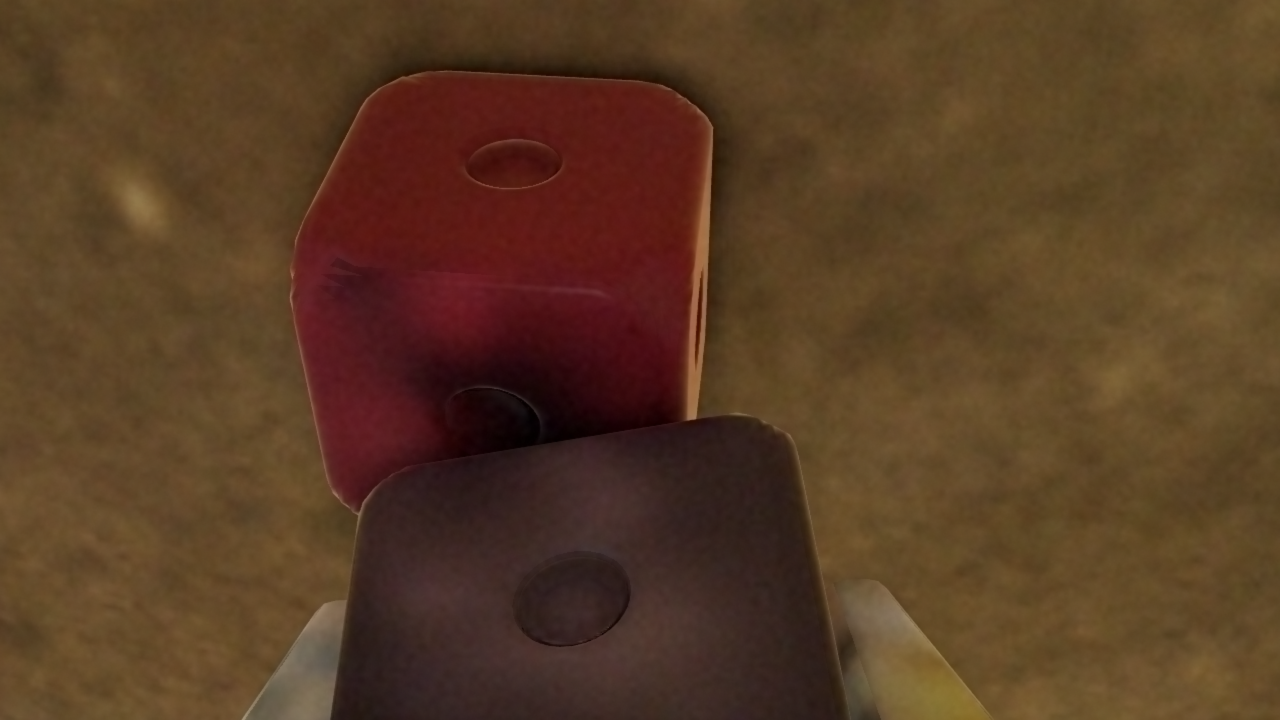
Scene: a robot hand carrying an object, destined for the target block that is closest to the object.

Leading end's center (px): (608, 566)
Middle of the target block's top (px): (490, 427)
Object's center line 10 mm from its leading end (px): (612, 657)
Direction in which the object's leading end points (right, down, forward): [-0.05, -0.65, 0.76]
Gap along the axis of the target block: 3.0 mm
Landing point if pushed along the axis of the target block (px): (612, 541)
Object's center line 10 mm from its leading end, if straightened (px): (593, 657)
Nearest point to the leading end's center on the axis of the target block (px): (484, 452)
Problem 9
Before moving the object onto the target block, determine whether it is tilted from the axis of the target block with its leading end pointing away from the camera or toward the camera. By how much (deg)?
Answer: 1.8° away
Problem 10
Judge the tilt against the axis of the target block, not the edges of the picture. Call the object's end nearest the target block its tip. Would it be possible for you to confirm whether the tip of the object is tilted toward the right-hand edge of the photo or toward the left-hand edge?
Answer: It is tilted toward the left-hand edge.
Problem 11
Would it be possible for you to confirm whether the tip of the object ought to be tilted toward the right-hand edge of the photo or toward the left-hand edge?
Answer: It ought to be tilted toward the right-hand edge.
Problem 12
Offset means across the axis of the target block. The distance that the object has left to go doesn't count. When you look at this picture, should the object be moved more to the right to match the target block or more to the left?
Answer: left
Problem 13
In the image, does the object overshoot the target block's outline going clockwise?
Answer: No.
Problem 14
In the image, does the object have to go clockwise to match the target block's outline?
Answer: Yes.
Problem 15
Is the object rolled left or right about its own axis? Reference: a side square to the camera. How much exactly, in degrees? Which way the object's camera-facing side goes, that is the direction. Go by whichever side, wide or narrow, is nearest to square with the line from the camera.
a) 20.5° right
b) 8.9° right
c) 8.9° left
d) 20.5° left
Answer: c
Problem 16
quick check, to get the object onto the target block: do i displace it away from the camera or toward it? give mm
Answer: toward the camera, 10.9 mm
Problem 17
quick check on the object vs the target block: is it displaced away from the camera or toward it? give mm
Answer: away from the camera, 10.9 mm
